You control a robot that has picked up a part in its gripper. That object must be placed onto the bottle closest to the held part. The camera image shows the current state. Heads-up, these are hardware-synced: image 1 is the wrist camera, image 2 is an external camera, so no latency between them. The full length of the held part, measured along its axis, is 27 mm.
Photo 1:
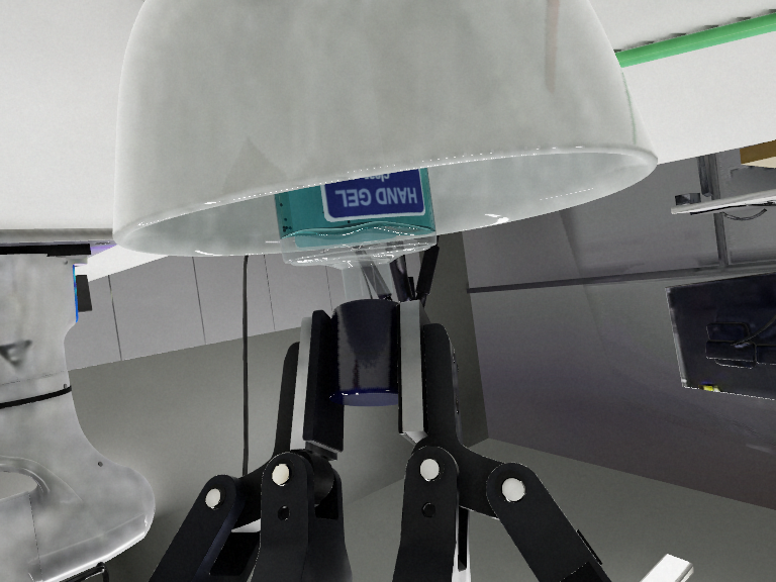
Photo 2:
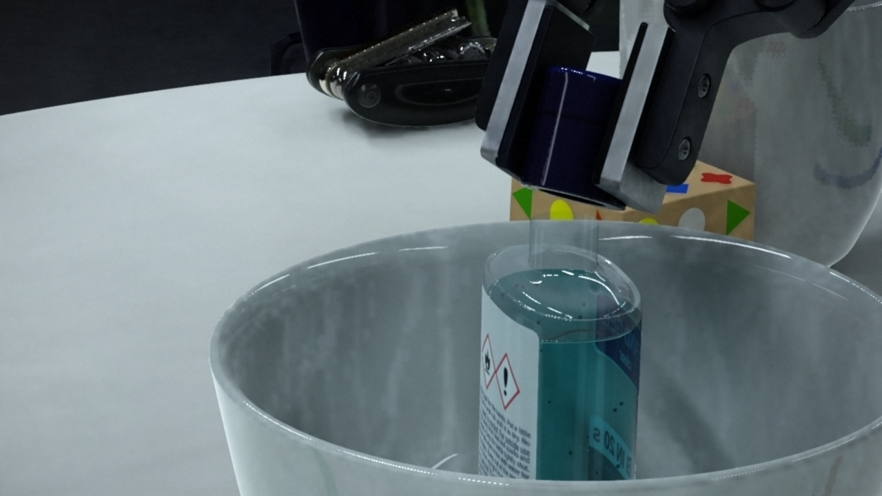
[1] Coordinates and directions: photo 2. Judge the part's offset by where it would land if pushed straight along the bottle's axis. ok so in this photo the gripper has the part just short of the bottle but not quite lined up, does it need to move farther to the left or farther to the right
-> farther to the left
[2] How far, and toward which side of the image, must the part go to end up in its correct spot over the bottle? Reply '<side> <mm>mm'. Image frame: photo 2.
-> left 1.7mm
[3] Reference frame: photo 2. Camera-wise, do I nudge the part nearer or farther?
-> nearer
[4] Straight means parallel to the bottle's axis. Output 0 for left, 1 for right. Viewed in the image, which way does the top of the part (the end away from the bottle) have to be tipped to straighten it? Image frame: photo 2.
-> 0
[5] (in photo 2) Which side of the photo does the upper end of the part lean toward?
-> The right.
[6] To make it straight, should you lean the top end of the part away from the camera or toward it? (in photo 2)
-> toward
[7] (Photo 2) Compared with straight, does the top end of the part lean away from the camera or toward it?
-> away
